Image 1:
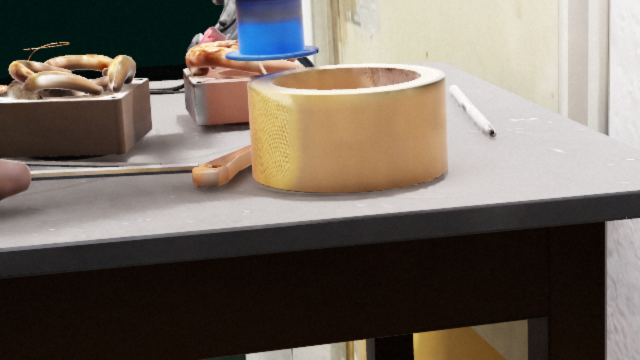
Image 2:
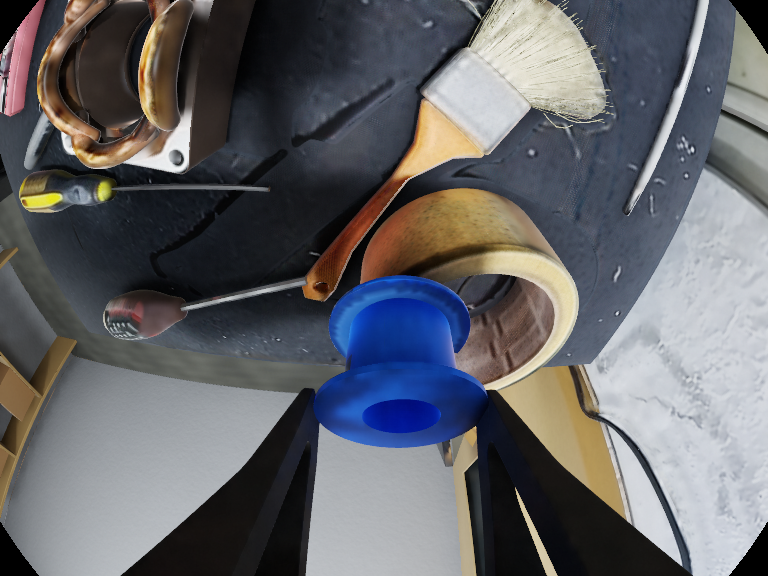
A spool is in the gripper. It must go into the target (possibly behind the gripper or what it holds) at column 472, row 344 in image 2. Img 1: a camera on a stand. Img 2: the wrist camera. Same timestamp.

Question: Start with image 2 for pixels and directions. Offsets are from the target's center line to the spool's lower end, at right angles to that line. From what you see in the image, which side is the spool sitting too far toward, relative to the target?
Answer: The left
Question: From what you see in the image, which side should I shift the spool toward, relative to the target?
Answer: The right
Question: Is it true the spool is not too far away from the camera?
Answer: Yes
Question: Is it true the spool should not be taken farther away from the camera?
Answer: No
